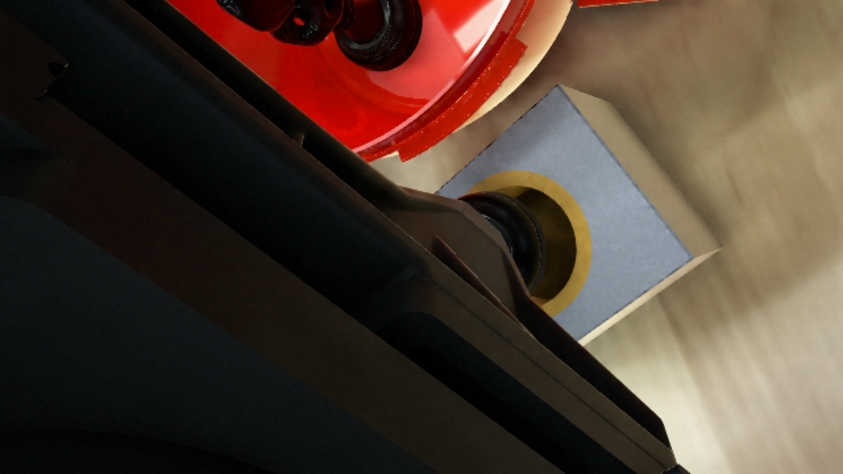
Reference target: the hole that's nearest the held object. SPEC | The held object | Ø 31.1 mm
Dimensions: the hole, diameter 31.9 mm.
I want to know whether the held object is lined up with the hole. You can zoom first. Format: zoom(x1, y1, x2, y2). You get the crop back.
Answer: zoom(380, 120, 630, 370)
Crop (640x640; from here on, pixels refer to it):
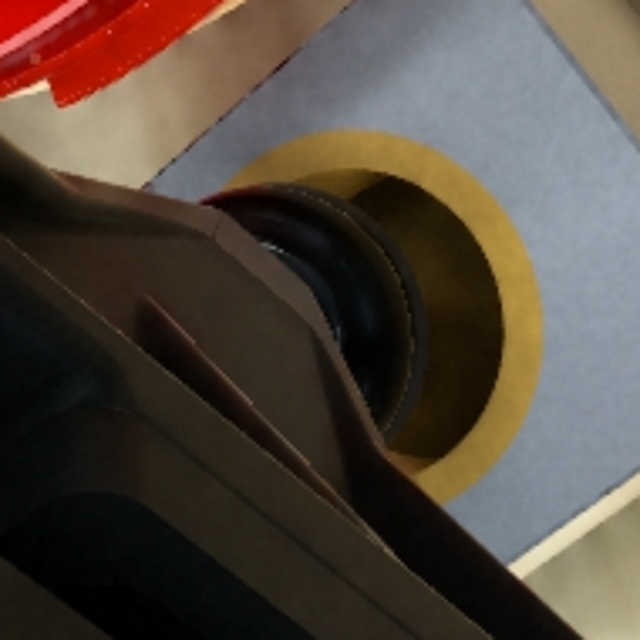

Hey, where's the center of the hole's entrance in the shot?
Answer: (349, 328)

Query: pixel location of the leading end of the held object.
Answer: (279, 337)

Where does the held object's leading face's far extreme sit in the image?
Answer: (138, 360)

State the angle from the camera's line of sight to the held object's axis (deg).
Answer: 19°

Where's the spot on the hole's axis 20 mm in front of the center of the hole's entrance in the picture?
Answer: (270, 340)

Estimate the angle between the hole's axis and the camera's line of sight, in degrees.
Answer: 22°

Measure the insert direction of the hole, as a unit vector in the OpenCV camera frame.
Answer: [0.47, -0.05, 0.88]

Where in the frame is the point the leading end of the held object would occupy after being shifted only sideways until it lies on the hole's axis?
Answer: (341, 329)

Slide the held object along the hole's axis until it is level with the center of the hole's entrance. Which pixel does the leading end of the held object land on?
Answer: (287, 336)

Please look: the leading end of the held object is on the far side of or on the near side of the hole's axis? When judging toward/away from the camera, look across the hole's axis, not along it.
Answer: far side

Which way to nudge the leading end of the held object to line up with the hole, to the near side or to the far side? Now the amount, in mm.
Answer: near side, 6.8 mm

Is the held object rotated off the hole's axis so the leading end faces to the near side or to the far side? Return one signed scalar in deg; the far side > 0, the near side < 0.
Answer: 4

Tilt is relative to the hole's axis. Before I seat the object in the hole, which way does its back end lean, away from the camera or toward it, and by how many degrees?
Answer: Toward the camera, by 4 degrees.

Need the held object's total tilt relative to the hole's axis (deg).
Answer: 4°
